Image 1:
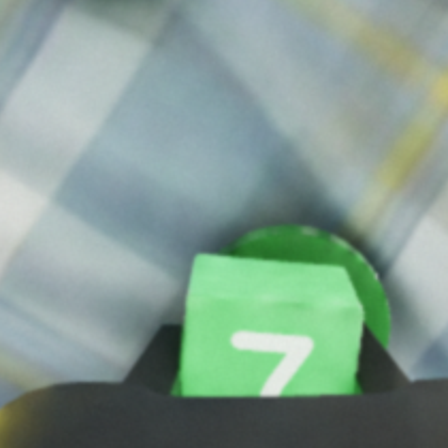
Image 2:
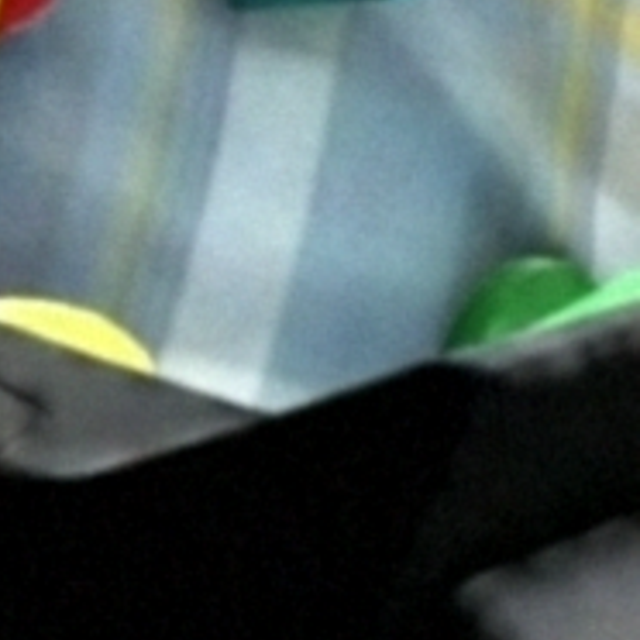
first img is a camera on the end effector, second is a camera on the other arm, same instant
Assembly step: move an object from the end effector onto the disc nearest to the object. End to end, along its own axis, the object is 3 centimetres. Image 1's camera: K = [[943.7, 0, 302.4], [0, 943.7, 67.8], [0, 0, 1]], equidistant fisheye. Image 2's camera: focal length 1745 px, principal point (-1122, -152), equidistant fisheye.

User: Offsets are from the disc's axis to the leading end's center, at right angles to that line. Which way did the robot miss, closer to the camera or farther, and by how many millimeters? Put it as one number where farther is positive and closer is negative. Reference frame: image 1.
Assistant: -6.0 mm
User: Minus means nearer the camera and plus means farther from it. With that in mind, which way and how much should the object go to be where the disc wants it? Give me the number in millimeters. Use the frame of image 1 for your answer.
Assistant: +6.0 mm
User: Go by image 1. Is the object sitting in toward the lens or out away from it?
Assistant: in
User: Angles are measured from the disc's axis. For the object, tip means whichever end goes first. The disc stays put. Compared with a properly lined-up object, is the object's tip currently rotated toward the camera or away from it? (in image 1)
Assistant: The tip is rotated 4° away from the camera.
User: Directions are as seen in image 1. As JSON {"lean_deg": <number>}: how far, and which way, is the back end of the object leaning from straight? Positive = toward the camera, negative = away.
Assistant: {"lean_deg": 4}
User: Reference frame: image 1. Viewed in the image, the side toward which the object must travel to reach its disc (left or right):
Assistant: Right
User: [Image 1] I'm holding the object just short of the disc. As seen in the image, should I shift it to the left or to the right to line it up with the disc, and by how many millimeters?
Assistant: To the right, 5.4 mm
